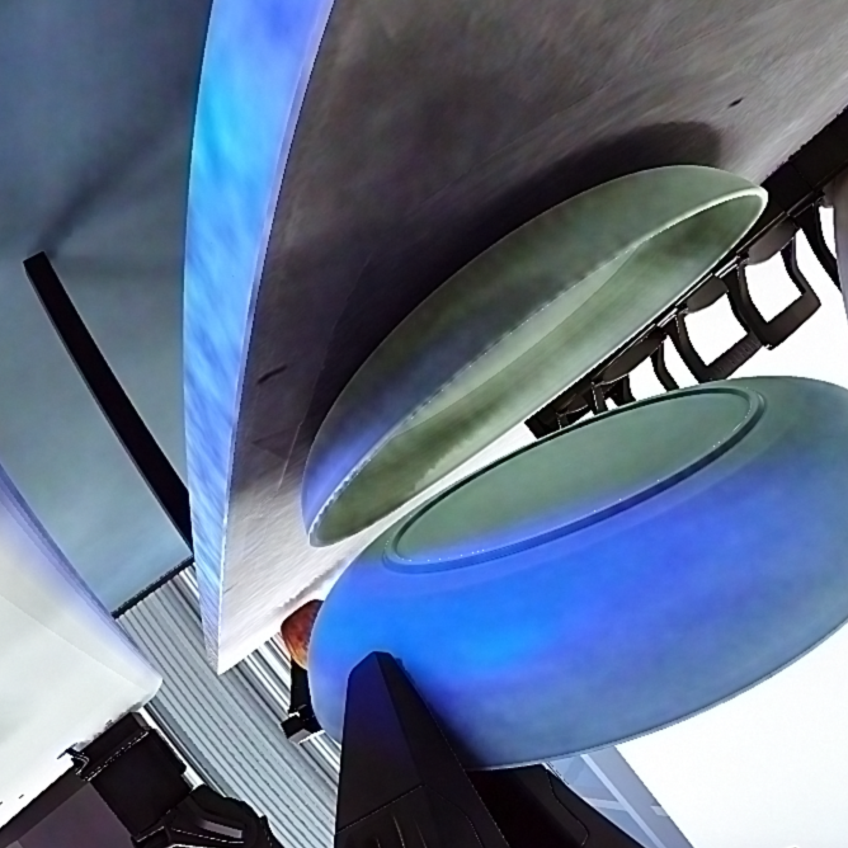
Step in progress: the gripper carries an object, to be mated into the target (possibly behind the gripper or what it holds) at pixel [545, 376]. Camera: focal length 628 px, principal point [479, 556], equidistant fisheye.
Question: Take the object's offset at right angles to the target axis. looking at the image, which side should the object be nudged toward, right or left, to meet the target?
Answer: right
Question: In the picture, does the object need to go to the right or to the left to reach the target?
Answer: It needs to go to the right.
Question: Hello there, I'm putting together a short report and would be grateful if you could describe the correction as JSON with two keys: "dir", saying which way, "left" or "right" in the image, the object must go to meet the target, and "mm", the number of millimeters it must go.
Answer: {"dir": "right", "mm": 12}
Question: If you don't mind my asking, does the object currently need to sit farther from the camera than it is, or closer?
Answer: farther
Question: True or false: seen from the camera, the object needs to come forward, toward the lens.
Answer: False
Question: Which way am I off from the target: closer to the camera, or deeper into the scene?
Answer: Closer to the camera.
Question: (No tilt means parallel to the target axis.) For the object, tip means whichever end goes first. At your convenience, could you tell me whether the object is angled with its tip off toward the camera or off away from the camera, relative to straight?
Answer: Toward
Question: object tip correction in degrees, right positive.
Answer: -14.0
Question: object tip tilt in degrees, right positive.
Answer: 14.0
